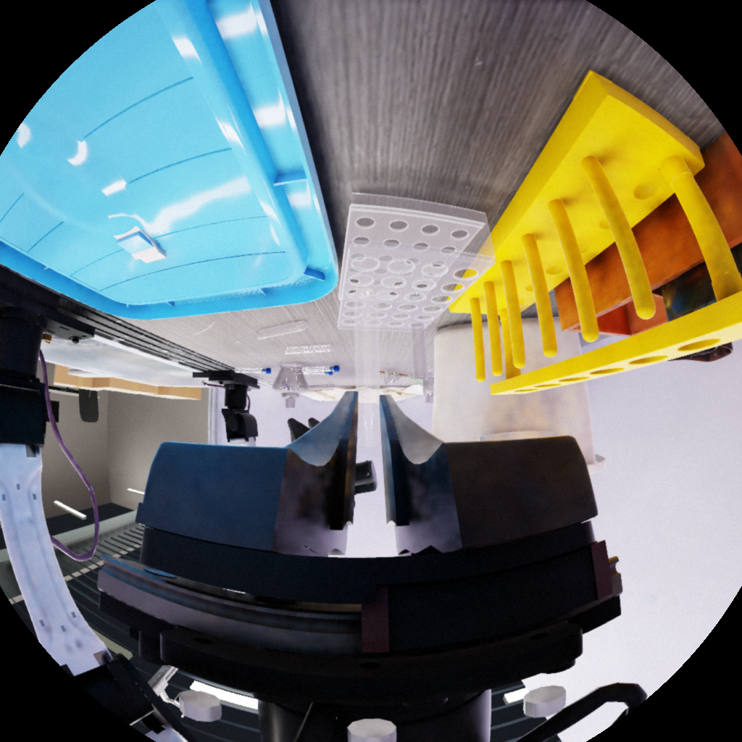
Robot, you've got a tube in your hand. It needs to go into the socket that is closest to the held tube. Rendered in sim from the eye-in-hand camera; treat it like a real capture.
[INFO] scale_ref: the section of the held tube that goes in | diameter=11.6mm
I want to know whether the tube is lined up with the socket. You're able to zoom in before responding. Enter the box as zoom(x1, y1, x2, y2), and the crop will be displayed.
zoom(280, 230, 430, 380)
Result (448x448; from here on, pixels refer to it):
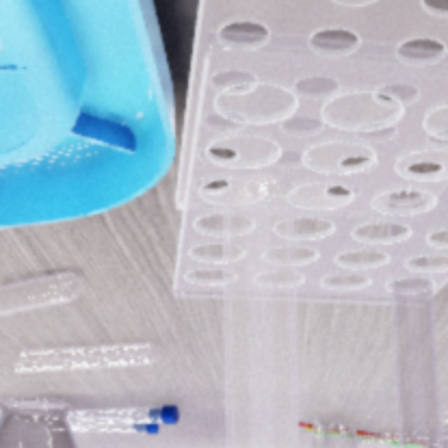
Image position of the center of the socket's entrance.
(256, 105)
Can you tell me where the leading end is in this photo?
(257, 172)
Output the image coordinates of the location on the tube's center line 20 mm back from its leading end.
(259, 293)
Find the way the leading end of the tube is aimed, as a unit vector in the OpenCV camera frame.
[-0.02, -0.99, -0.10]
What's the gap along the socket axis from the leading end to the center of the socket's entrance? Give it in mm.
13.7 mm
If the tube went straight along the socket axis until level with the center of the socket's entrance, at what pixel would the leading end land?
(257, 100)
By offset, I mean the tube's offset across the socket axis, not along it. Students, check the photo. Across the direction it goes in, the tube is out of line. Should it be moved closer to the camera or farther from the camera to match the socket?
Farther
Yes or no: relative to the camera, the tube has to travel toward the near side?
No
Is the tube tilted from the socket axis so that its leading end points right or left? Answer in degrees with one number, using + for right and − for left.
-1
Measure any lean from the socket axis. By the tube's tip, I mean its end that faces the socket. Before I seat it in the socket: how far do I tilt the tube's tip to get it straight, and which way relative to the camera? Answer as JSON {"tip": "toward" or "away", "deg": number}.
{"tip": "away", "deg": 15}
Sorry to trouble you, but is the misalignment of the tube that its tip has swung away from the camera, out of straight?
No
